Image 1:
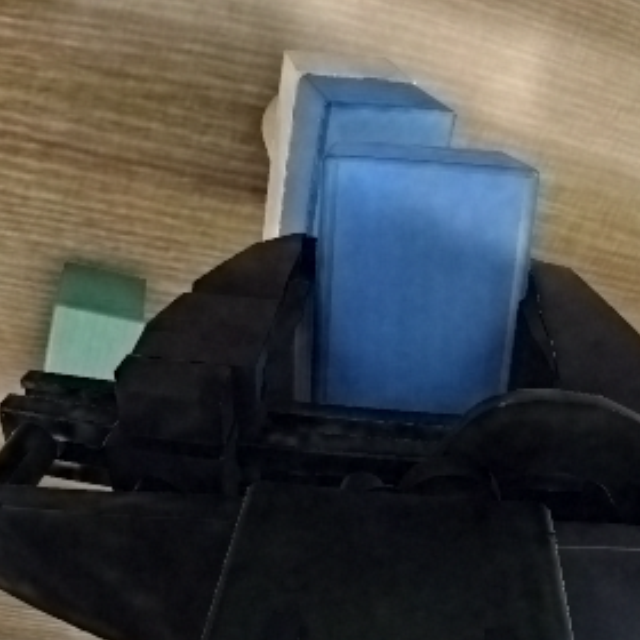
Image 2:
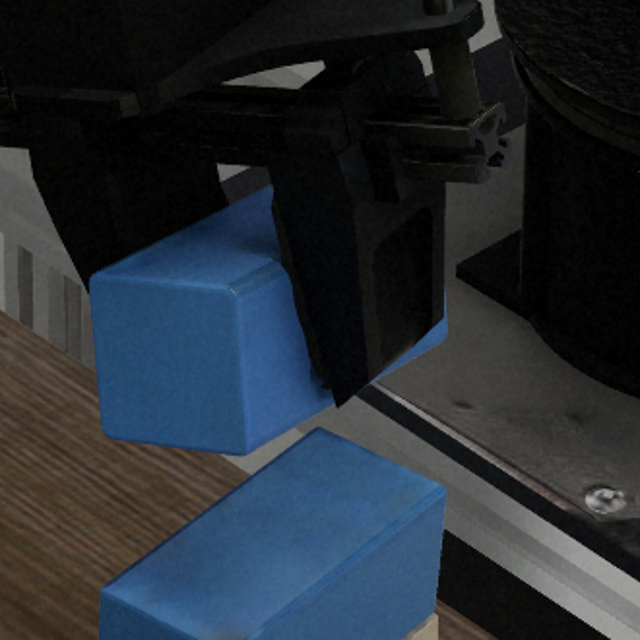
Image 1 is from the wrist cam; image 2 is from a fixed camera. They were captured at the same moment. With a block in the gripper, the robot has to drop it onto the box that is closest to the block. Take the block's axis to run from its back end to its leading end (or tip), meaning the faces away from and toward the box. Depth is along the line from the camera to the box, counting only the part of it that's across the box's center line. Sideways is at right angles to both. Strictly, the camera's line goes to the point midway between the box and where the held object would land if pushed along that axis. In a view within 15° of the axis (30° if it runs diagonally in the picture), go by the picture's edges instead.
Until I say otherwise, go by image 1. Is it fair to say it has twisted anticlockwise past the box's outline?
Yes

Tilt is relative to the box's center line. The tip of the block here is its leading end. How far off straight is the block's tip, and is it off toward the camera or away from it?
18°, away from the camera

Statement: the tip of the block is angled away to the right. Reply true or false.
true

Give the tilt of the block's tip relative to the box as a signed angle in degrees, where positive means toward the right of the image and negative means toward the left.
+8°

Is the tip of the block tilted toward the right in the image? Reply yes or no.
yes
